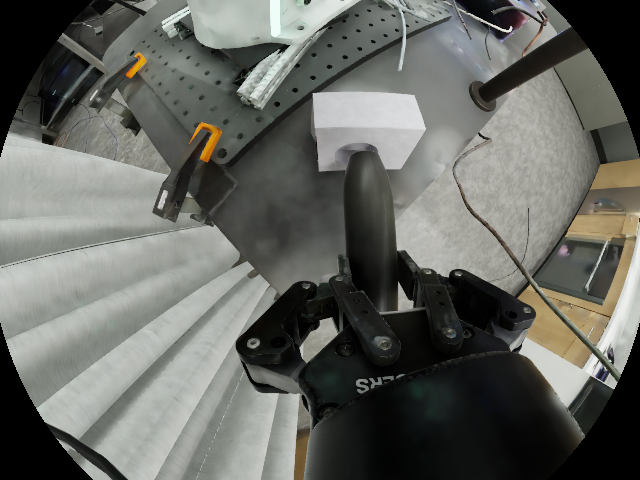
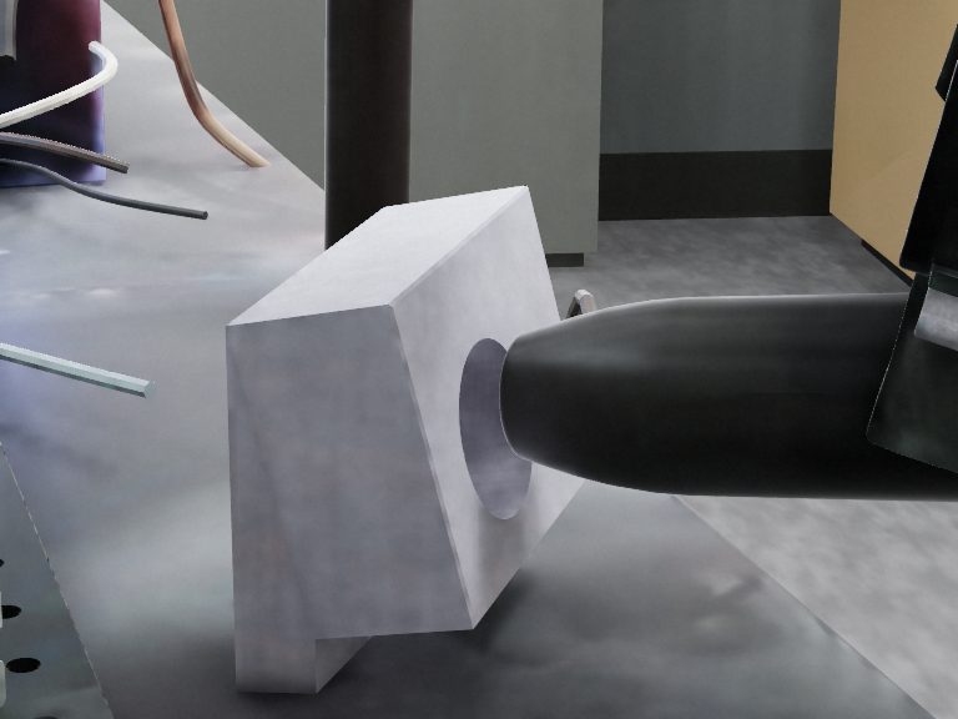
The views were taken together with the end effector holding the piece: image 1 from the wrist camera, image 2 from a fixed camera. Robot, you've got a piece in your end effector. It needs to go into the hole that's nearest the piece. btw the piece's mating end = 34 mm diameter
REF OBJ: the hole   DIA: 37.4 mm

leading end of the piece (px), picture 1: (363, 156)
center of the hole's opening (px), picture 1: (356, 154)
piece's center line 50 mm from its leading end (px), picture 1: (369, 216)
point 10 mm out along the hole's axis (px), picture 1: (357, 165)
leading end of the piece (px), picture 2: (518, 396)
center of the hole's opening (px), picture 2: (497, 428)
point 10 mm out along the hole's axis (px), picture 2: (541, 423)
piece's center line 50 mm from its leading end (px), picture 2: (754, 397)
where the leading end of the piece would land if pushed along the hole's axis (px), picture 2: (499, 398)
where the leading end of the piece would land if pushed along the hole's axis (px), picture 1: (363, 151)

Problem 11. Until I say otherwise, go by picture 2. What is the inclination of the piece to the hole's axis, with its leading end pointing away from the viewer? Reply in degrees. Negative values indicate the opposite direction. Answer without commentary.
-1

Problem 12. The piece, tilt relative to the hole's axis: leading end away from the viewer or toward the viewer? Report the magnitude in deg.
toward, 1 deg

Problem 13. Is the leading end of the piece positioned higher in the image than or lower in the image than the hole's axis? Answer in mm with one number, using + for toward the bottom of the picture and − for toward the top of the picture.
-6.1

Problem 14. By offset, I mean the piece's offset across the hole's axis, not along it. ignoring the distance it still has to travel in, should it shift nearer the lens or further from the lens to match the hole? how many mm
nearer the lens, 3.1 mm

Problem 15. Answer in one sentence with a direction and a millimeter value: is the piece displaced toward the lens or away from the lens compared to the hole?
It is displaced 3.1 mm away from the lens.

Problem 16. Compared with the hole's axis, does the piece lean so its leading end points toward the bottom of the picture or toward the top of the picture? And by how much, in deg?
up, 6 deg

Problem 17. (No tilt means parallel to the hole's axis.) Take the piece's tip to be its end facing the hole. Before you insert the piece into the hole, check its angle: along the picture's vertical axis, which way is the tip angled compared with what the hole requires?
Up

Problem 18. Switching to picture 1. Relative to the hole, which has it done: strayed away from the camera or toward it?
toward

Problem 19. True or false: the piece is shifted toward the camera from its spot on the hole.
True
